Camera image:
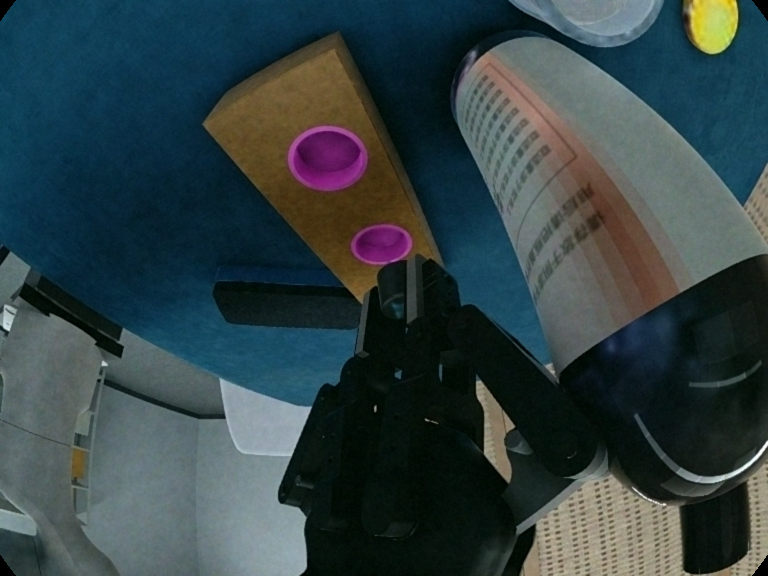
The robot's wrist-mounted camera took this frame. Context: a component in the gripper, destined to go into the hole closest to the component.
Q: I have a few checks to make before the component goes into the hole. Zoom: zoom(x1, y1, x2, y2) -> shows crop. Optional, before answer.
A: zoom(330, 210, 480, 360)
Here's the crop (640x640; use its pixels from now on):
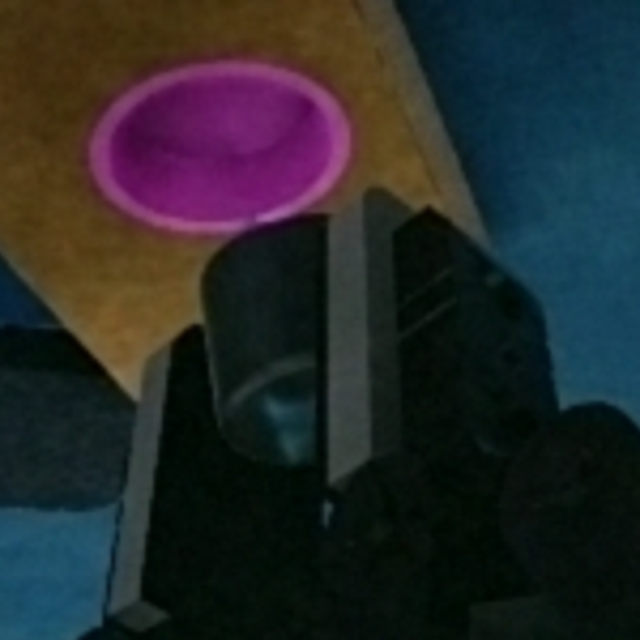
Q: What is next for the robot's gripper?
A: Swing the component's rear end 3° to the left, pivoting on its leading end. Shift the component 7.3 mm to the left and 2.9 mm away from the viewer. Then push it straight in.
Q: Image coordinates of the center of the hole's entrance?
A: [220, 153]
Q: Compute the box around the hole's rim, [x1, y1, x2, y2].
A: [107, 74, 332, 222]
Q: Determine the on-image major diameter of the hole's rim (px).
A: 226 px
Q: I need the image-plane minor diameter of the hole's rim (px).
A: 146 px
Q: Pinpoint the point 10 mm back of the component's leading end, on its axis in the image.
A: [313, 352]
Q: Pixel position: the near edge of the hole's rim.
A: [210, 75]
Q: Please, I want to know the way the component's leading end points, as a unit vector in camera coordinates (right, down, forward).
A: [-0.13, -0.82, 0.56]
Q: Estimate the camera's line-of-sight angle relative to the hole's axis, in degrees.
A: 50°
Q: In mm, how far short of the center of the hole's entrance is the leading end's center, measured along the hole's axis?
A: 21.7 mm
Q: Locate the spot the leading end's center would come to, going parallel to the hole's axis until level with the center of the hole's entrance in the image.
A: [279, 130]
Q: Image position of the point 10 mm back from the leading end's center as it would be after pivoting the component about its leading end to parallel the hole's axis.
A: [308, 353]
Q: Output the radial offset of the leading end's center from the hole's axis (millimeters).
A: 7.9 mm
